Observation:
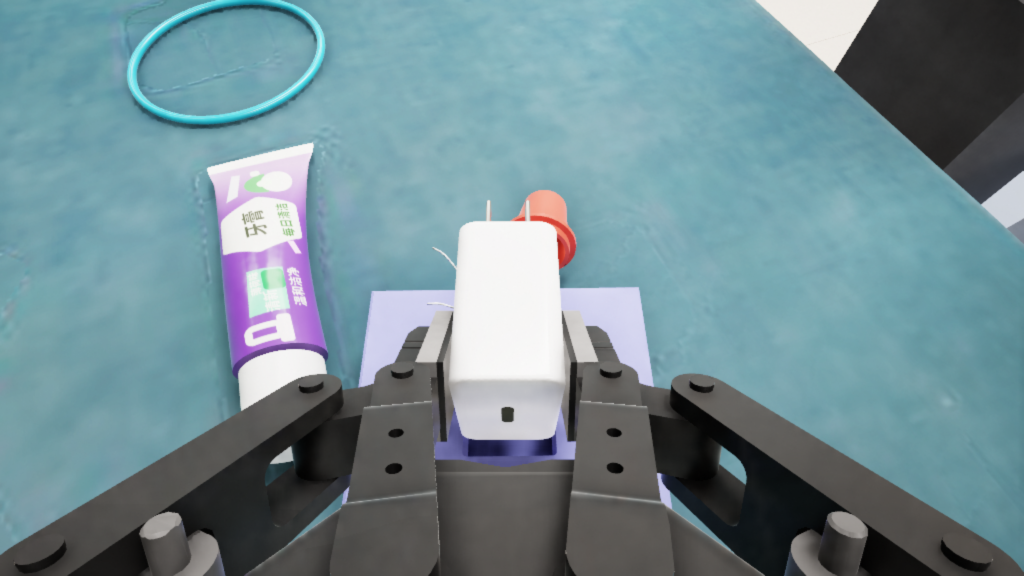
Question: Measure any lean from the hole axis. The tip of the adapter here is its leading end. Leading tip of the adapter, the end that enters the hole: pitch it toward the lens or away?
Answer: Away
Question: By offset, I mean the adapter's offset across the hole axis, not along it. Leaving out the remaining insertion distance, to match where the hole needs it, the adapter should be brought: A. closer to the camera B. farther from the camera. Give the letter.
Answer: A
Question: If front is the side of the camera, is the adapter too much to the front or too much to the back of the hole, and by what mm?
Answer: Too much to the back, 2.7 mm.
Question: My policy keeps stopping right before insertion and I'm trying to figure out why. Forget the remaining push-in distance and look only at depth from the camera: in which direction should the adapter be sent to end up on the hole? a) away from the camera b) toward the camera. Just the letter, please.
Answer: b
